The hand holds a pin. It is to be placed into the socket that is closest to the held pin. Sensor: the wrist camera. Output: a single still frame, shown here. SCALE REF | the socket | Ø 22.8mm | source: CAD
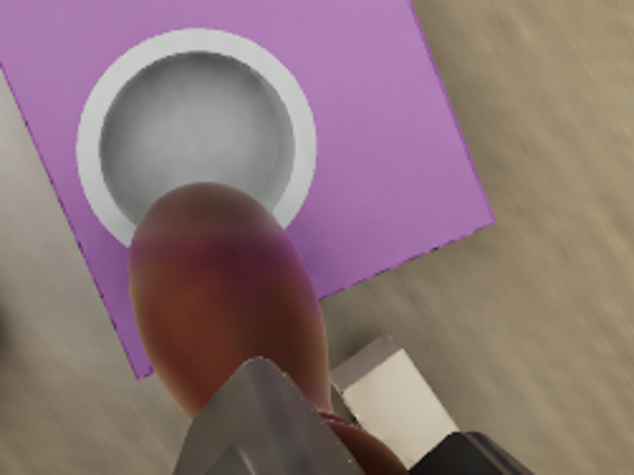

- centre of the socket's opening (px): x=198, y=149
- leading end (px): x=202, y=248
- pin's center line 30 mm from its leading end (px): x=244, y=356
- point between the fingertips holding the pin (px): x=332, y=421
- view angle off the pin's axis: 22.5°
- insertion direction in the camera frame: [-0.17, -0.14, 0.98]
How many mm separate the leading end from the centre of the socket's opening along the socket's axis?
Can't tell exactly when looking along the axis: about 0 to 15 mm. A side view would settle it.
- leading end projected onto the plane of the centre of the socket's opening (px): x=197, y=241
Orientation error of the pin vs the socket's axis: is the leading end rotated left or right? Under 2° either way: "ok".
ok
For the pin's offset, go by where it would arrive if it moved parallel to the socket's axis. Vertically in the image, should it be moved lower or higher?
Higher
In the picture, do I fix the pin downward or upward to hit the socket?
Fix it upward in the picture.
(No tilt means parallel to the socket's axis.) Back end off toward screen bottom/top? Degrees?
Toward screen bottom, 11.4°
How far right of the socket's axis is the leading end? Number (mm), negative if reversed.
-0.1
